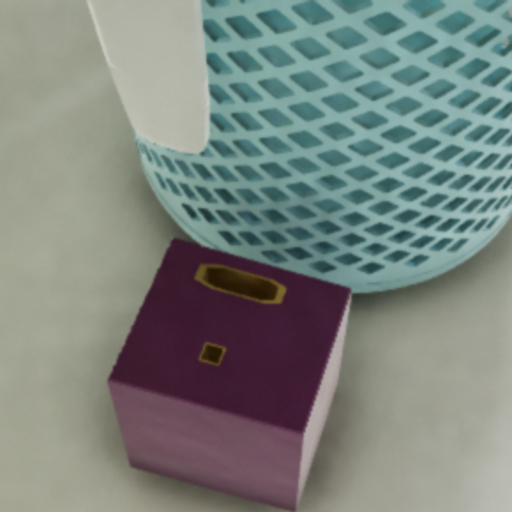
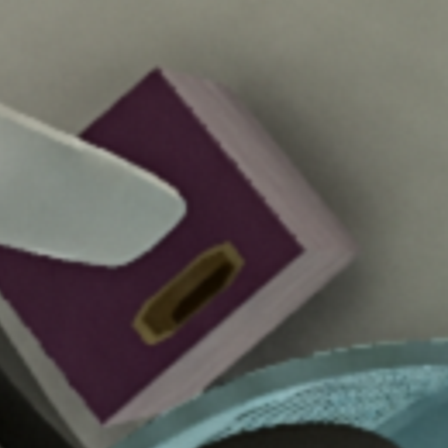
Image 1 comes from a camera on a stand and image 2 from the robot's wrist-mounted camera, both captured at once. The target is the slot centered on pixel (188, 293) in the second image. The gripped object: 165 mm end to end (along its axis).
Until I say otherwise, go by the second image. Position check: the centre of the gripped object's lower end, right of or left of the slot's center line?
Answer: Right
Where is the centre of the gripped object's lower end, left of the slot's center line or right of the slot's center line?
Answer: Right
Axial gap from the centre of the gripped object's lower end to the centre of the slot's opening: 32.7 mm
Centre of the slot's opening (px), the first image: (240, 283)
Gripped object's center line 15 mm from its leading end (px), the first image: (158, 79)
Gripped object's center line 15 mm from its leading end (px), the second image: (92, 209)
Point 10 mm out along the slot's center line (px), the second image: (164, 294)
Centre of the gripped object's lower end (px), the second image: (155, 232)
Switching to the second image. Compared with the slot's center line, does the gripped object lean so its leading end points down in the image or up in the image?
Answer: Down
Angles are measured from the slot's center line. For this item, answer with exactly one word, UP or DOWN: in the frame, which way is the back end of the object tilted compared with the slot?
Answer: UP
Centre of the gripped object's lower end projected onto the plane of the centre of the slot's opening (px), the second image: (234, 234)
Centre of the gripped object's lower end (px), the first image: (174, 143)
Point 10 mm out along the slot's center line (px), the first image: (239, 248)
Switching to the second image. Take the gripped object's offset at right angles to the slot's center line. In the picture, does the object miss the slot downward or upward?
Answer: It misses upward in the picture.
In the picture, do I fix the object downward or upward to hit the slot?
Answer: Fix it downward in the picture.
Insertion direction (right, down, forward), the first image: [-0.17, 0.49, 0.85]
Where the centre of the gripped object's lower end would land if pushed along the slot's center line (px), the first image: (187, 277)
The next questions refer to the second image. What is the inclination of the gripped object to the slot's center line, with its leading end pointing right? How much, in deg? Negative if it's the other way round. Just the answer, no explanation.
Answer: +7
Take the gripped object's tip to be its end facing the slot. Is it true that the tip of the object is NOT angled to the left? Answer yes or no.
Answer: yes
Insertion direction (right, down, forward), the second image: [0.23, 0.14, 0.96]
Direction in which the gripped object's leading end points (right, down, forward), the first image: [-0.14, 0.33, 0.93]
